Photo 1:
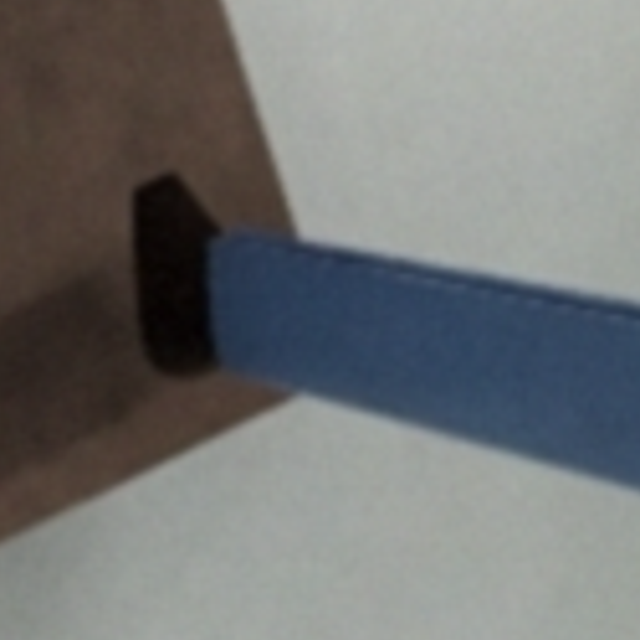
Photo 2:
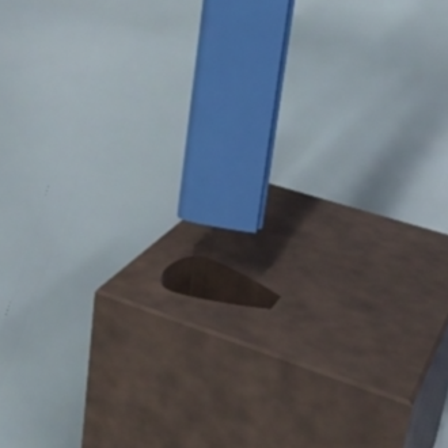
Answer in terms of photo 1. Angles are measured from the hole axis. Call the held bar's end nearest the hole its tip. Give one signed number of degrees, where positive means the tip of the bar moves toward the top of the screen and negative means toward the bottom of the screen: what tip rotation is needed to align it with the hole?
-5
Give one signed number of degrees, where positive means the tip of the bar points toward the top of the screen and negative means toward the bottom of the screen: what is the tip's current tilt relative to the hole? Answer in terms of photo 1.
5
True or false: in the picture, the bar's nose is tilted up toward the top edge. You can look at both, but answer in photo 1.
True
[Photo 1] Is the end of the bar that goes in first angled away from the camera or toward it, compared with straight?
away
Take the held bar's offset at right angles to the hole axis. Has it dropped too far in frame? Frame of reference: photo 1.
Yes
